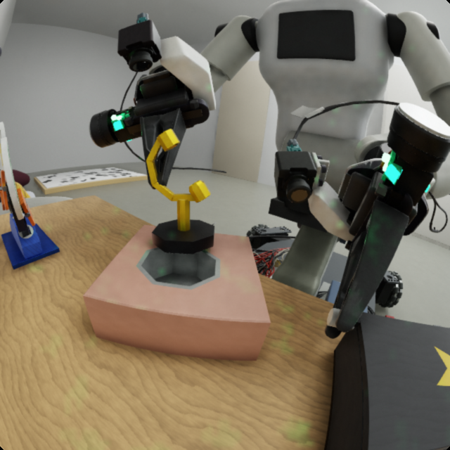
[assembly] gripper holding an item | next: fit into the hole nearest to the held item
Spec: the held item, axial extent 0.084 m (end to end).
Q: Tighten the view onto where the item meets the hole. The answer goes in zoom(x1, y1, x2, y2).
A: zoom(40, 50, 310, 320)
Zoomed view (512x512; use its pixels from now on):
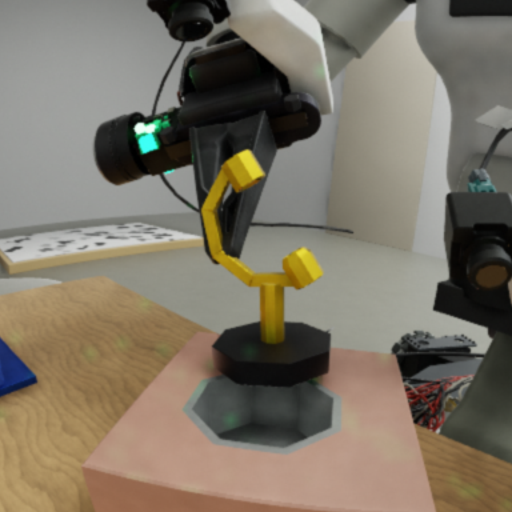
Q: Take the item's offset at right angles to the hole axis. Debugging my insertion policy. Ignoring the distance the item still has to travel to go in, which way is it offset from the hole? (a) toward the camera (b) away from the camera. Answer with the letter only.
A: b
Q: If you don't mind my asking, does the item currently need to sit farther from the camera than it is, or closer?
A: closer
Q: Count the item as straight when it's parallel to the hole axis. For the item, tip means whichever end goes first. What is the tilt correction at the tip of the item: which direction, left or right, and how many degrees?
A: Left, 5°
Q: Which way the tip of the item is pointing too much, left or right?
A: It points too much to the right.
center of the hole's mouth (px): (265,404)
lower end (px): (273,362)
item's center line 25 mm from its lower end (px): (272,303)
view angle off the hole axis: 59 deg
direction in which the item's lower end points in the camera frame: [-0.04, 0.94, 0.34]
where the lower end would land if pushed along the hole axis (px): (273,366)
